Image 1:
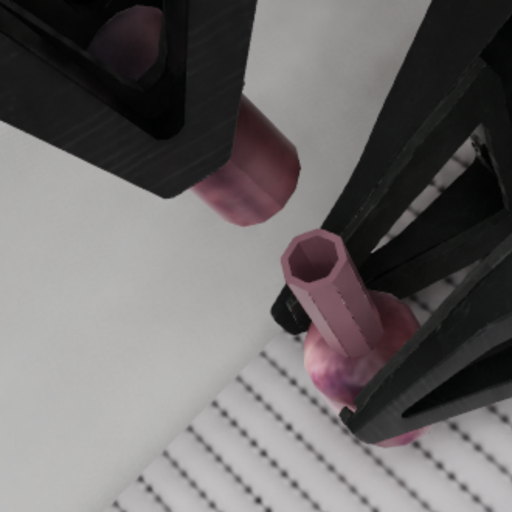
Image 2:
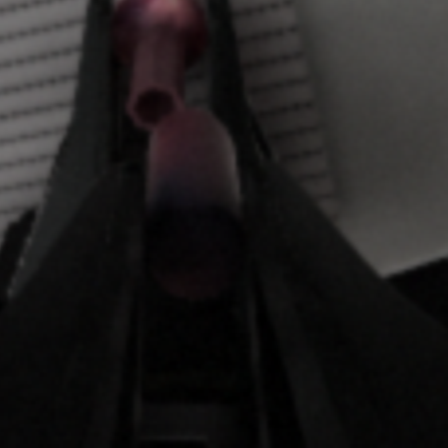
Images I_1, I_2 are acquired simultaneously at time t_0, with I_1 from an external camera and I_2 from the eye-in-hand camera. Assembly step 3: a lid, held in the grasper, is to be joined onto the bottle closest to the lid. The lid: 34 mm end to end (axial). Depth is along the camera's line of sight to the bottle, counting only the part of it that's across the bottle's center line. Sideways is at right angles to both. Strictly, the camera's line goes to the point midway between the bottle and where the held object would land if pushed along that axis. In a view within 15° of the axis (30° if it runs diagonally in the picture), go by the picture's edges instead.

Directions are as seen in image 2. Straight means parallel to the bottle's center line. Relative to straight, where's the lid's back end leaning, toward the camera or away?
It's leaning toward the camera.
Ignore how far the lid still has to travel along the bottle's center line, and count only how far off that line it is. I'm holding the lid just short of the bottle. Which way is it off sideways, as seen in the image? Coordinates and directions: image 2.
Right.
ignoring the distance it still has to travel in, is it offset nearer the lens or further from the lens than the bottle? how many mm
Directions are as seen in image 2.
nearer the lens, 1 mm
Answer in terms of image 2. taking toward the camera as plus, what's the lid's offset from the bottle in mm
+1 mm
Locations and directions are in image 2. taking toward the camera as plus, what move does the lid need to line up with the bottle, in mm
-1 mm
